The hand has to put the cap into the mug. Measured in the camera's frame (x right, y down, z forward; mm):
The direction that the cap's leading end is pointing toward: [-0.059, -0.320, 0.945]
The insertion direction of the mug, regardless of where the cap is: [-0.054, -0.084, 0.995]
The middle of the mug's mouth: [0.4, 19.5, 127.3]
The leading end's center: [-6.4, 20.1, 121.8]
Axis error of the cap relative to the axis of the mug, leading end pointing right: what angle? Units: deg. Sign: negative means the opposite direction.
0
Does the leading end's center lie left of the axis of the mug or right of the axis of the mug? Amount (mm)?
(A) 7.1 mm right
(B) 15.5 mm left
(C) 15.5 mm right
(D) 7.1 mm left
D
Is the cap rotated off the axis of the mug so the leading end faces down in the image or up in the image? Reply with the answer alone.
up
